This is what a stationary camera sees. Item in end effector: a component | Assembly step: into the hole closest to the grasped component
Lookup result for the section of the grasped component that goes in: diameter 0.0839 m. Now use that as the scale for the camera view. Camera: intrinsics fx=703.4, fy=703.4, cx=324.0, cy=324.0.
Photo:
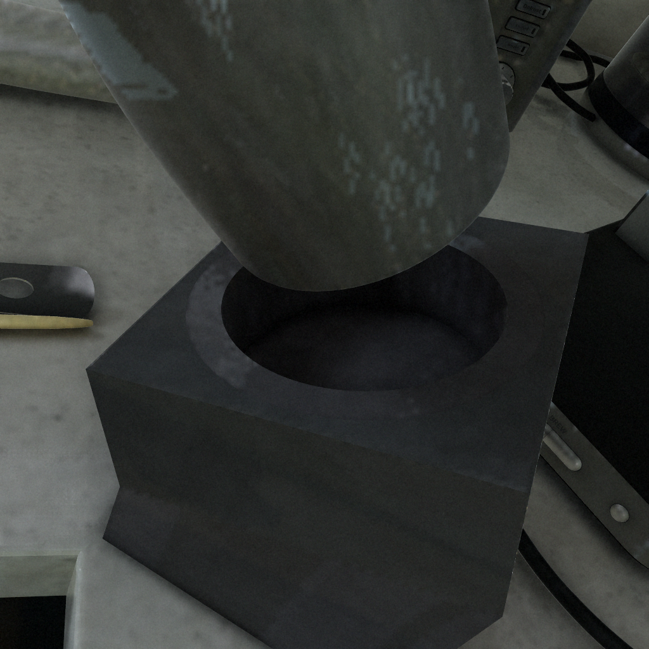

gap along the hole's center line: 36.4 mm
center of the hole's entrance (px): [363, 297]
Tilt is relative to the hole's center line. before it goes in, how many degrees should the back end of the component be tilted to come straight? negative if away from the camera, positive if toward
-14°
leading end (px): [364, 185]
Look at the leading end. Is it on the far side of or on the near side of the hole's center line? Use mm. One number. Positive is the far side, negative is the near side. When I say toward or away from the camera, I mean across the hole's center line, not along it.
0.7
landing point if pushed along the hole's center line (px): [363, 295]
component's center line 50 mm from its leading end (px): [288, 19]
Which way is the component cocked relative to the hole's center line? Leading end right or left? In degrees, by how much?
right, 20°
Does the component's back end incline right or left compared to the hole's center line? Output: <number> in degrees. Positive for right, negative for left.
-20
